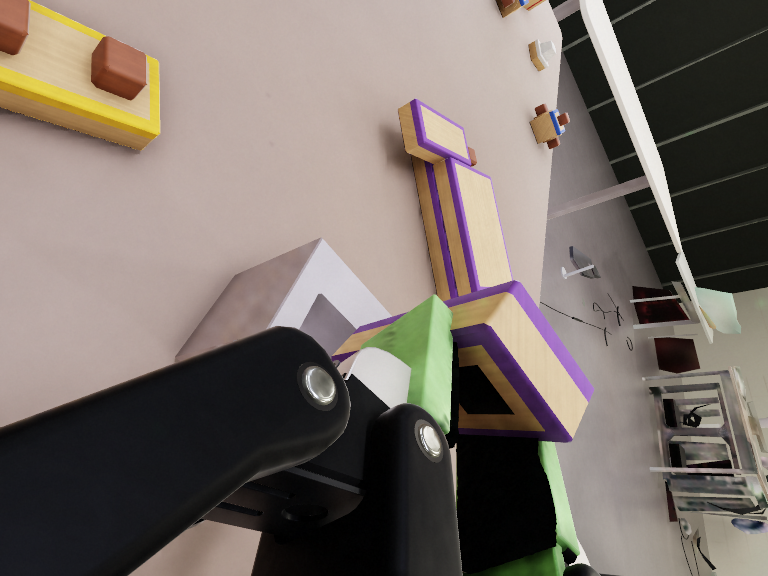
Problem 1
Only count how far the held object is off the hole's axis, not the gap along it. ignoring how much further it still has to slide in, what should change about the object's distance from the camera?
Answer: make it farther

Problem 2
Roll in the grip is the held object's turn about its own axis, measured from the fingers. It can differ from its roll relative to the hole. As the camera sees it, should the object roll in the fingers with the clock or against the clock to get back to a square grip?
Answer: against the clock

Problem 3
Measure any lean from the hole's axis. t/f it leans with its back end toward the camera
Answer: true

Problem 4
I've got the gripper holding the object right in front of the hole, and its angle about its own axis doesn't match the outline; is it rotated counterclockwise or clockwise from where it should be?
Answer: It's rotated 13° clockwise from where it should be.

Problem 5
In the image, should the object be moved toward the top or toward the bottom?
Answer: Top
